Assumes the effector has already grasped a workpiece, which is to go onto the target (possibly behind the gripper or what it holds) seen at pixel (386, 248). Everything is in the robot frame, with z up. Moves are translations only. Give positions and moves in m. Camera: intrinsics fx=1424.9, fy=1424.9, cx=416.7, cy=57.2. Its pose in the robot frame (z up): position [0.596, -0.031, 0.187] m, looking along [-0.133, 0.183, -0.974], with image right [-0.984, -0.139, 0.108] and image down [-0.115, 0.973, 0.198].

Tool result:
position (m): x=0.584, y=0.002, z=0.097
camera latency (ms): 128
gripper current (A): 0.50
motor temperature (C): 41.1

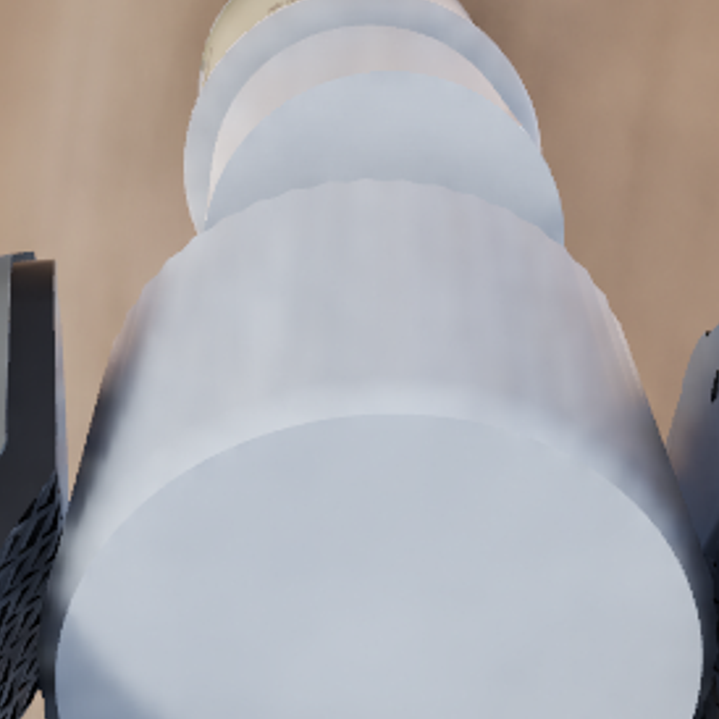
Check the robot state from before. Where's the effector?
x=0.584, y=0.002, z=0.097
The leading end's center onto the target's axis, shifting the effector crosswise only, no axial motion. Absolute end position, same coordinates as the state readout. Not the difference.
x=0.581, y=-0.001, z=0.097
